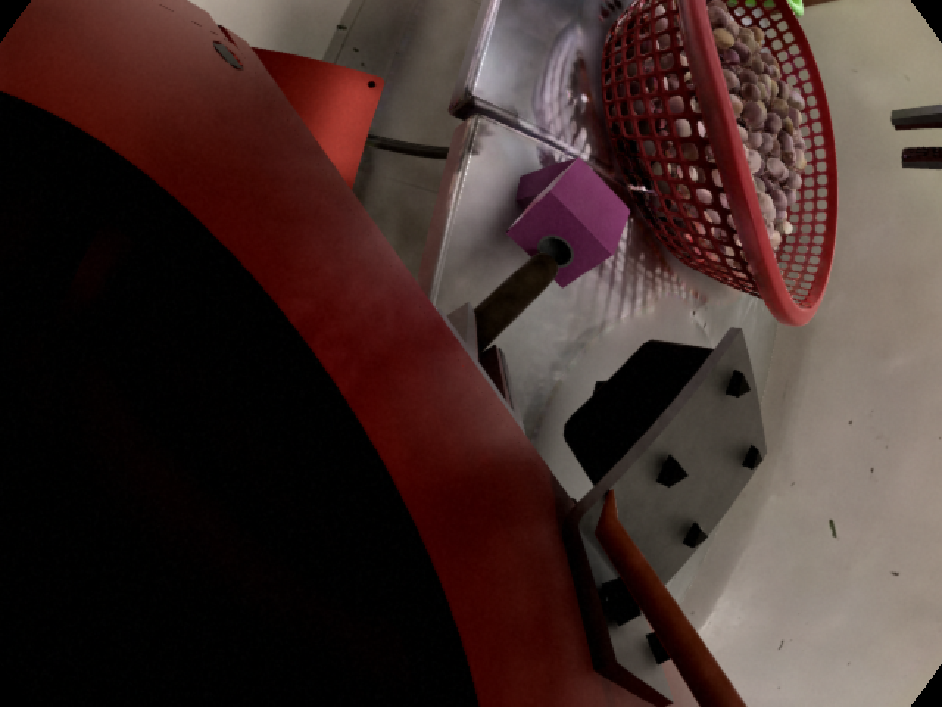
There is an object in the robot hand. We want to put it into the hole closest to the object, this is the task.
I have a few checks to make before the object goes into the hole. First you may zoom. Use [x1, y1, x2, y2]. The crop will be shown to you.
[450, 210, 600, 360]
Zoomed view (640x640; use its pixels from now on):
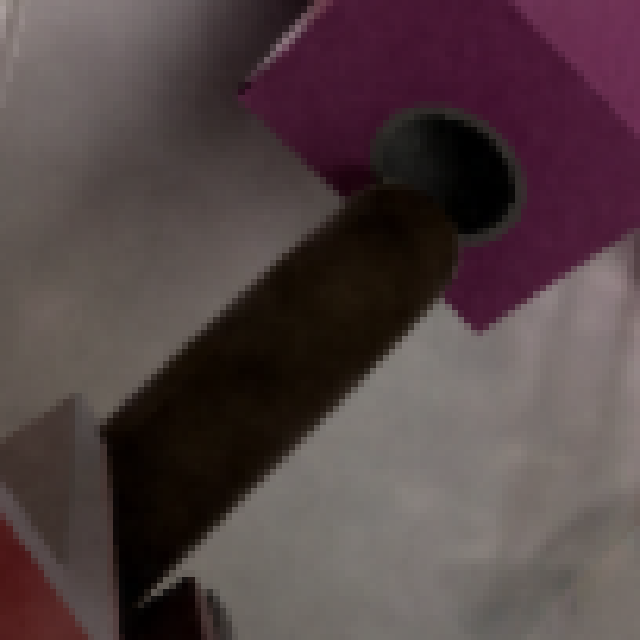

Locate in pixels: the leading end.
(411, 231)

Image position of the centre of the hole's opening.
(447, 176)

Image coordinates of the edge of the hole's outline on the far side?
(418, 222)

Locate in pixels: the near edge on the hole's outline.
(476, 128)

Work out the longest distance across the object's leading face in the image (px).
124

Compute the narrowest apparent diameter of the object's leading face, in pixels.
88

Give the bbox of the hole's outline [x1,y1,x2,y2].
[382, 115, 512, 234]

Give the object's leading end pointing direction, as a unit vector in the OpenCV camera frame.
[0.62, -0.62, 0.48]

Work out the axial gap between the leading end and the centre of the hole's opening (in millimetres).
9.8

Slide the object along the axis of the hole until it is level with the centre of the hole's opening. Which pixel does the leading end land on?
(438, 188)

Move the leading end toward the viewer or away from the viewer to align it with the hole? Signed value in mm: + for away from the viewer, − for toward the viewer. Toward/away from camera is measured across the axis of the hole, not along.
-2.4

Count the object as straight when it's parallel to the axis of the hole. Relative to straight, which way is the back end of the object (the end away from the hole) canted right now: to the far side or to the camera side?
Far side

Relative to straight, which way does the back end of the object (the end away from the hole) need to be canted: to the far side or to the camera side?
Camera side

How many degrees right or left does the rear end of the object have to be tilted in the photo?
10° right.

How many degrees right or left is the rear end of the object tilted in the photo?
10° left.

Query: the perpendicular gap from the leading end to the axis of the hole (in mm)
2.4
